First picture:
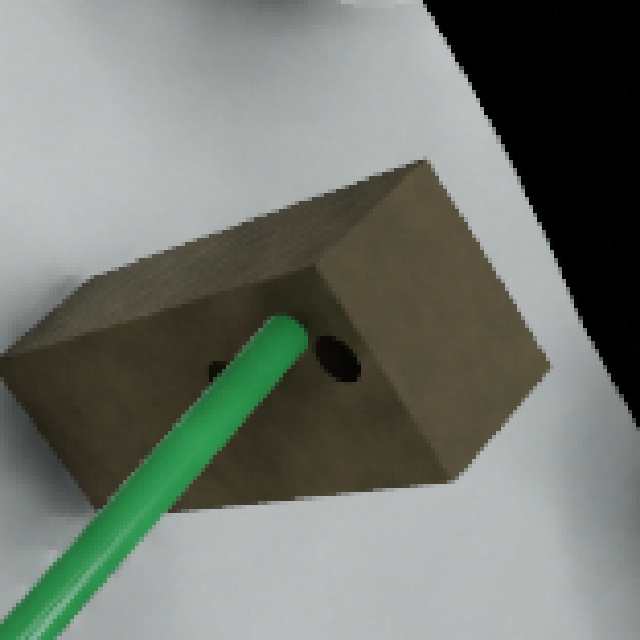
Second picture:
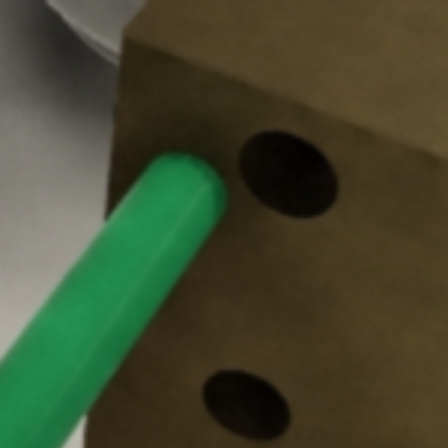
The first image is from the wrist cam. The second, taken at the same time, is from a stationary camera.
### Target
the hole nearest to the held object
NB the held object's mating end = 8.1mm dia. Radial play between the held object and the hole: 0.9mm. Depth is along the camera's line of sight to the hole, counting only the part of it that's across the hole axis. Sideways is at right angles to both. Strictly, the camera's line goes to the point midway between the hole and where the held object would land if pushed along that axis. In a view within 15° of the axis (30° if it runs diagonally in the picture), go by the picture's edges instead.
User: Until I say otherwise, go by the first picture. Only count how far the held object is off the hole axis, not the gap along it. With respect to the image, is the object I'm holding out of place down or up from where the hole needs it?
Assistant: up
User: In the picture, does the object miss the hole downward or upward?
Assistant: It misses upward in the picture.
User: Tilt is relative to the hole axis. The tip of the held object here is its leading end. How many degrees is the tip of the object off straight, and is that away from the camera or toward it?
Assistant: 4°, away from the camera
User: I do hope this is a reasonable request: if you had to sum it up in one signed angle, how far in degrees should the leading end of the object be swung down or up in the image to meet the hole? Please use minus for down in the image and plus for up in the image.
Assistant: -4°
